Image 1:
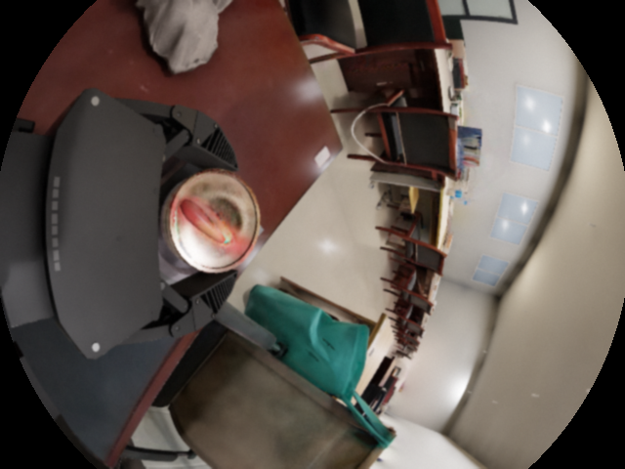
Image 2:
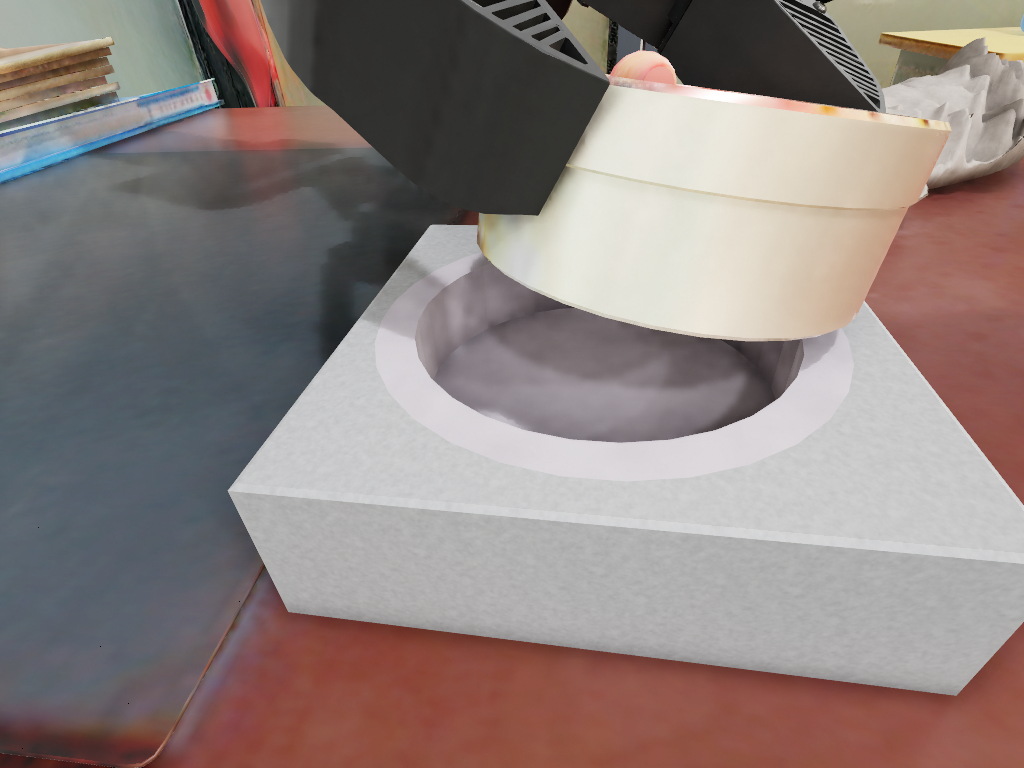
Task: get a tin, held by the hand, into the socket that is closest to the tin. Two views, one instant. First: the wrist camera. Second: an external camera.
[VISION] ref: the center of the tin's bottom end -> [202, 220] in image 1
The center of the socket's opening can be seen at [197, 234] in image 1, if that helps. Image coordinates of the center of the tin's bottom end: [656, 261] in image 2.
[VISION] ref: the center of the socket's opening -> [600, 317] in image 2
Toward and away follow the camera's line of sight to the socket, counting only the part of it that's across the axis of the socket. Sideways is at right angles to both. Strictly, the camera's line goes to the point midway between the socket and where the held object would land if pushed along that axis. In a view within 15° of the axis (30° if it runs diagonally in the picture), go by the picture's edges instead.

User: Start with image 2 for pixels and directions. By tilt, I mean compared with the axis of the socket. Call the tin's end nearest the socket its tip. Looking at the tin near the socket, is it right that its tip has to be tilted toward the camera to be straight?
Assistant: No

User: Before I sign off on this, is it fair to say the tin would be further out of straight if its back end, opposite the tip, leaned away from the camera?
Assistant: Yes

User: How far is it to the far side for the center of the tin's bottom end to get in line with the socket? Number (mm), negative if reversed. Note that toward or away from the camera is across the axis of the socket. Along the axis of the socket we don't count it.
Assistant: -10.2

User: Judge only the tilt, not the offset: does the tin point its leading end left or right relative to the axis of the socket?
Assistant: Left

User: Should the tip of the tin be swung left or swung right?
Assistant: It should be swung right.
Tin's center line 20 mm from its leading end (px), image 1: [212, 220]
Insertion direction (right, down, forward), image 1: [-0.76, -0.24, 0.61]
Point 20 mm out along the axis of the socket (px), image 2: [606, 225]
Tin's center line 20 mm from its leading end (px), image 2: [682, 161]
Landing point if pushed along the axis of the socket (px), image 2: [652, 298]
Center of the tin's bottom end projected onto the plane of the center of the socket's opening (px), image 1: [199, 218]
